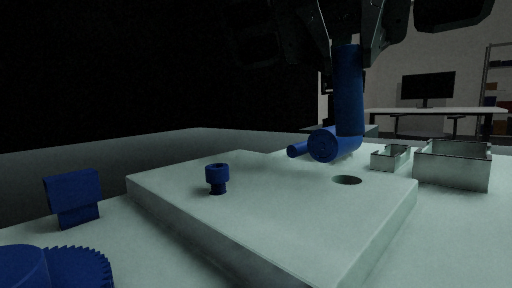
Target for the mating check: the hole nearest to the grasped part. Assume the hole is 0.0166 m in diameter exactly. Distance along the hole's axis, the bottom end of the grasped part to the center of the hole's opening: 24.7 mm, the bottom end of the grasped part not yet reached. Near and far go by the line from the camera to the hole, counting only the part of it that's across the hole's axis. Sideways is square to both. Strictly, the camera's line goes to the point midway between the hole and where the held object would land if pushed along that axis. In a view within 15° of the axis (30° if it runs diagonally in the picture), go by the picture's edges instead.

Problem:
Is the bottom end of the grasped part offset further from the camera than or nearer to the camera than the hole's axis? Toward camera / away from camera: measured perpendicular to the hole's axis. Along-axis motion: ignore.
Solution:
Further
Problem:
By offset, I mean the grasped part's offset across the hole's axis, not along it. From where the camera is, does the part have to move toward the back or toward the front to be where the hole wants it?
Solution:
front
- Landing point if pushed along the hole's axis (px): (348, 176)
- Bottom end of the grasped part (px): (350, 135)
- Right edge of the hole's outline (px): (362, 180)
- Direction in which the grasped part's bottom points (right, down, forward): [0.09, 0.99, 0.09]
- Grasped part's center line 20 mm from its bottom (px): (348, 100)
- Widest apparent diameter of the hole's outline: 31 px
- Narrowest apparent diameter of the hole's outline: 9 px
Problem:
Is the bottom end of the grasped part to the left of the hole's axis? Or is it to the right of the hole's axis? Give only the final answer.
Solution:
Right
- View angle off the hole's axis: 71°
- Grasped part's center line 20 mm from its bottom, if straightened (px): (351, 100)
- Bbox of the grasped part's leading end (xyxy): [335, 134, 365, 137]
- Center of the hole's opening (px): (345, 179)
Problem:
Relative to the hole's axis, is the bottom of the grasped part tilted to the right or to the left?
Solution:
Right
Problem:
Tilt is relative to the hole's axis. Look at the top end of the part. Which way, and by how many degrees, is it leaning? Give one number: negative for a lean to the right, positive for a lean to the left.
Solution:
+5°
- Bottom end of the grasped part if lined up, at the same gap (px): (347, 137)
